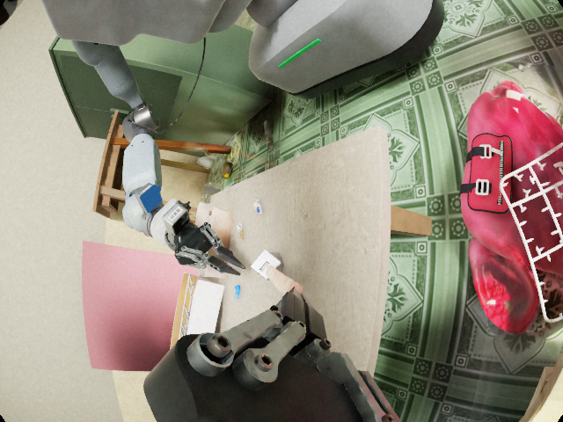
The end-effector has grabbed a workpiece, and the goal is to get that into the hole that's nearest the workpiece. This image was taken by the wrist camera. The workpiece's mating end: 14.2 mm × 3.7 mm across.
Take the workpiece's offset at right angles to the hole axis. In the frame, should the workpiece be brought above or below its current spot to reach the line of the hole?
Above
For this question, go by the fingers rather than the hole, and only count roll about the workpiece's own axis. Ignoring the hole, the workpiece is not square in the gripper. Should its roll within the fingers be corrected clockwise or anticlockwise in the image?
Clockwise
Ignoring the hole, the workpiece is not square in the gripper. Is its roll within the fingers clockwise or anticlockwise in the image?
Anticlockwise
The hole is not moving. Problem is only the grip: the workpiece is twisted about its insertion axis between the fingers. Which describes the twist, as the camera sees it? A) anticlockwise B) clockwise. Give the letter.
A
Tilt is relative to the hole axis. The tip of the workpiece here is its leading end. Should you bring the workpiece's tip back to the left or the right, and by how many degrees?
The right, 6°
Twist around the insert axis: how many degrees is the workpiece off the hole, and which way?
16°, counterclockwise
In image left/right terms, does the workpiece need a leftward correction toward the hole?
Yes
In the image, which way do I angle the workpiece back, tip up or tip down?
Tip down
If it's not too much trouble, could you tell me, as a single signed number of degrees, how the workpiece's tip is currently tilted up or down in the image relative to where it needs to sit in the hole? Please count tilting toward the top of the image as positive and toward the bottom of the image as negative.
+12°
